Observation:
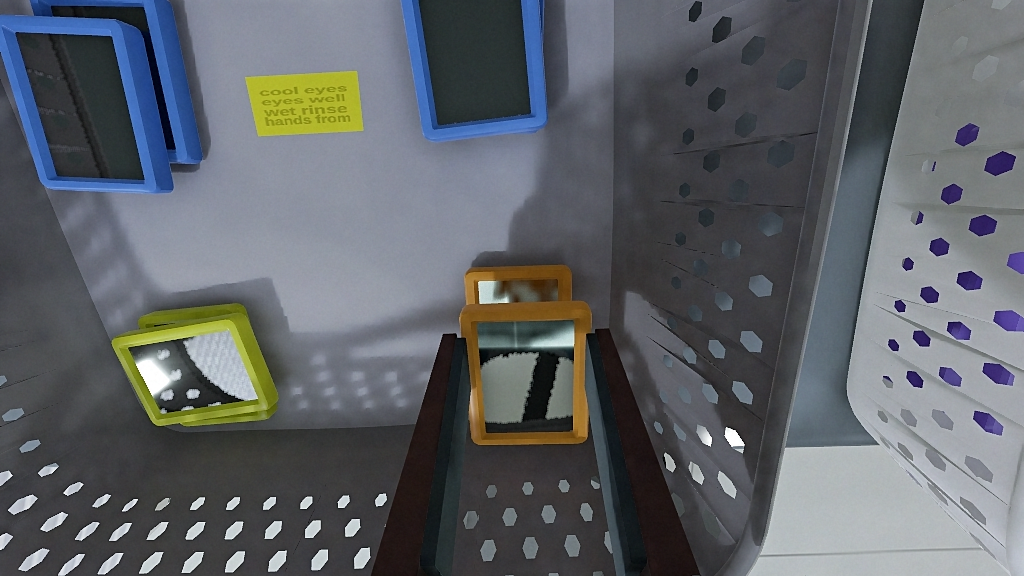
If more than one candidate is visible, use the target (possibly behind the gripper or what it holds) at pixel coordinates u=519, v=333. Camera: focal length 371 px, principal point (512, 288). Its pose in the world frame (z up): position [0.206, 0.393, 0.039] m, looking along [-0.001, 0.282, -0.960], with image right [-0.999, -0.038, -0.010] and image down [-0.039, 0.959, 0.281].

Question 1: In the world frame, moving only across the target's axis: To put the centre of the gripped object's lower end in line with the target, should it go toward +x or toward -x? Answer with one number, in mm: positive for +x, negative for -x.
2.5
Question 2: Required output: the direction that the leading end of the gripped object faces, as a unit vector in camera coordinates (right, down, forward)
[0.03, -0.34, 0.94]
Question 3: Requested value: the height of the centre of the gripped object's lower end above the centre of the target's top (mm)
20.8
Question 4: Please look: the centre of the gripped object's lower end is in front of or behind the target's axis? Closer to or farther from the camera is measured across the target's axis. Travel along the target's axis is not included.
Behind
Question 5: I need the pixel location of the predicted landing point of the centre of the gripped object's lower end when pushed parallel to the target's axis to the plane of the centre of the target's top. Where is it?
(525, 345)
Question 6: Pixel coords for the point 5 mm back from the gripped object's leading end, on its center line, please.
(527, 379)
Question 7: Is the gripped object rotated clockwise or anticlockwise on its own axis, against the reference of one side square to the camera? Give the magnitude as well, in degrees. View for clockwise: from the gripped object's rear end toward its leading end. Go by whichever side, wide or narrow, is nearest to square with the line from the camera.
0.6° anticlockwise
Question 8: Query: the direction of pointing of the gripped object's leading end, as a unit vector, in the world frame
[-0.01, -0.06, -1.00]
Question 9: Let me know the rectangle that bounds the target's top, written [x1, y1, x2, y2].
[463, 267, 572, 393]
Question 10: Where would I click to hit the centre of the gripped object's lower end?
(527, 370)
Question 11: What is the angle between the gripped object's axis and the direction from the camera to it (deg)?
32.6
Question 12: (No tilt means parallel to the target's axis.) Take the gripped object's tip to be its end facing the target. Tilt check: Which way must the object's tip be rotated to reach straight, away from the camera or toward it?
The tip must be rotated 3.6° away from the camera.
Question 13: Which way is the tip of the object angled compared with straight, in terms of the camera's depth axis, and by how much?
Toward the camera, 3.6°
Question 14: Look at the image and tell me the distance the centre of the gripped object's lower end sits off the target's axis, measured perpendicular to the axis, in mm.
5.5
